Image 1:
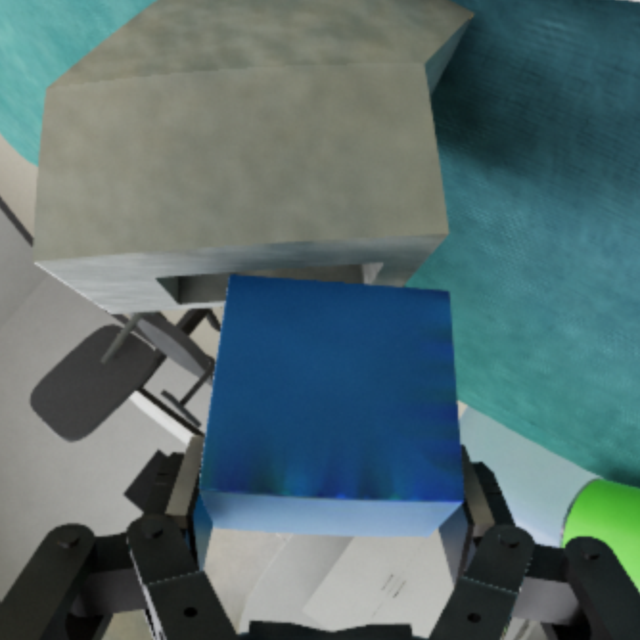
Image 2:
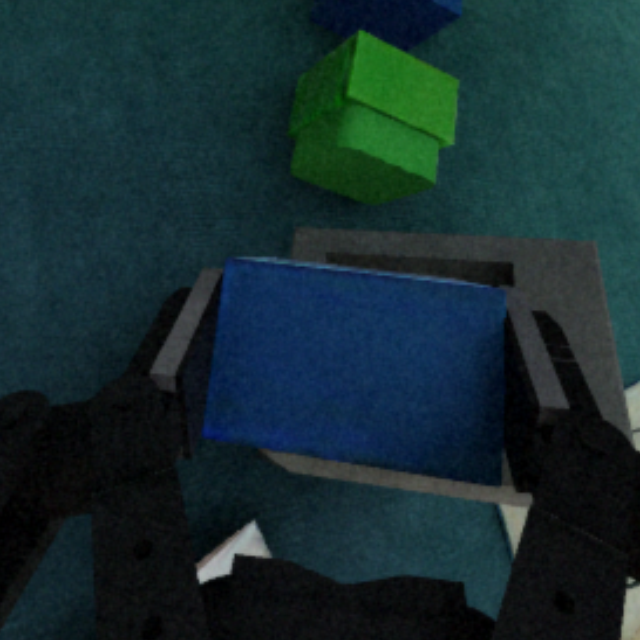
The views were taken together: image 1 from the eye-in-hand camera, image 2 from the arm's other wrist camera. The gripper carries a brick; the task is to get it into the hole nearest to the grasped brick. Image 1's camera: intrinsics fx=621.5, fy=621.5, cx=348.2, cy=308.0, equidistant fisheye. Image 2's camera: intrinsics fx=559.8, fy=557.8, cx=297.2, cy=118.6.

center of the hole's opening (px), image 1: x=271, y=285
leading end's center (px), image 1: x=335, y=318
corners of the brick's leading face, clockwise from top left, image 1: x=229, y=273, x=450, y=289, x=423, y=355, x=234, y=343
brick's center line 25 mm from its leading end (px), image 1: x=333, y=391
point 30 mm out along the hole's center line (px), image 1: x=277, y=377
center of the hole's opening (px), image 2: x=413, y=315
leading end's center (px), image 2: x=352, y=327
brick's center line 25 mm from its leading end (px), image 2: x=351, y=338
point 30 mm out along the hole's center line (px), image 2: x=411, y=280
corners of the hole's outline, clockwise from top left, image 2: x=324, y=251, x=513, y=262, x=525, y=393, x=309, y=370
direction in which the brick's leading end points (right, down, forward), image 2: [0.10, 0.24, 0.97]
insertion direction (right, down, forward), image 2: [0.19, 0.62, 0.76]
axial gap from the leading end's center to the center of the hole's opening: 14.0 mm
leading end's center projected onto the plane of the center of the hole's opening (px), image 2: x=356, y=341
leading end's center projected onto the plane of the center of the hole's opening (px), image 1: x=331, y=274
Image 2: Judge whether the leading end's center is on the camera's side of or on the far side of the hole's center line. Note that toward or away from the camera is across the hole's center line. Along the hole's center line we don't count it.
camera's side
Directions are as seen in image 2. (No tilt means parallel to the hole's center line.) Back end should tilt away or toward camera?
away
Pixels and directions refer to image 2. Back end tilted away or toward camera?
toward
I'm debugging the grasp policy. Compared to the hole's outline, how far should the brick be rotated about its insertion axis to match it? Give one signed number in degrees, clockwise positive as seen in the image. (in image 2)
-1.6°
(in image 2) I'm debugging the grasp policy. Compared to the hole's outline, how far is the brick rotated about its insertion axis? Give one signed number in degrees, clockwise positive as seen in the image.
1.6°
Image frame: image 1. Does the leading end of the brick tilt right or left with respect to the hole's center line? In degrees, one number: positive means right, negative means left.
+6.4
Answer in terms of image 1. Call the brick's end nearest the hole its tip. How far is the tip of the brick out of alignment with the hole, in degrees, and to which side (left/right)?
6.4 degrees, right
